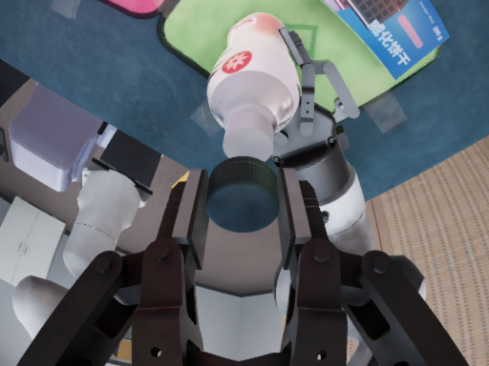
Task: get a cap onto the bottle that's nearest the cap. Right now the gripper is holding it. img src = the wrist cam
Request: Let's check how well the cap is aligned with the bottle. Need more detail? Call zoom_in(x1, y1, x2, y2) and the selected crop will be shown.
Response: zoom_in(170, 100, 330, 260)
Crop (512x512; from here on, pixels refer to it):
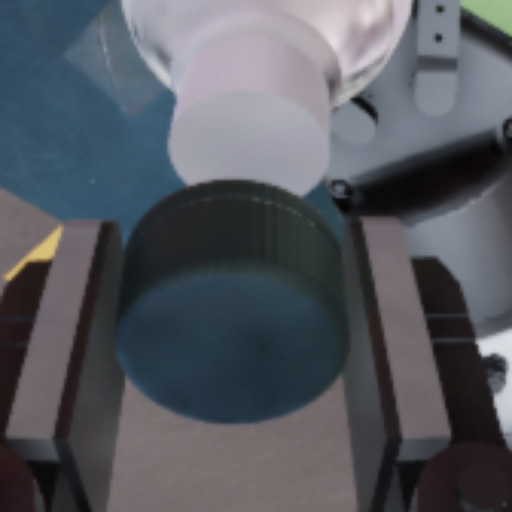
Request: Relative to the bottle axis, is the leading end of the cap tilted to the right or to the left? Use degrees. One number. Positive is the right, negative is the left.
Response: -3
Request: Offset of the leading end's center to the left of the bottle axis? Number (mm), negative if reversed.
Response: 0.6
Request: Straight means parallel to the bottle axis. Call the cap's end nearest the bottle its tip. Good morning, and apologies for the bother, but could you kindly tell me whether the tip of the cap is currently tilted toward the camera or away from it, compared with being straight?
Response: Away
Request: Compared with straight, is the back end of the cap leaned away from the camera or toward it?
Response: Toward the camera
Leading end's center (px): (233, 268)
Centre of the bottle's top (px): (248, 154)
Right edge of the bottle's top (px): (329, 162)
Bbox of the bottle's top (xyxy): [168, 91, 329, 208]
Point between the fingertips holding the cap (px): (231, 300)
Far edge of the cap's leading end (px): (227, 344)
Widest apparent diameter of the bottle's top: 161 px
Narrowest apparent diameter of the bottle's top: 116 px
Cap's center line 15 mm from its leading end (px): (232, 342)
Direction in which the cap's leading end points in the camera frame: [0.01, -0.64, 0.77]
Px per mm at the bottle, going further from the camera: 4.3
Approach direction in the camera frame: [0.08, -0.79, 0.61]
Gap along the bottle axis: 24.5 mm
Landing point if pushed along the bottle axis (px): (245, 150)
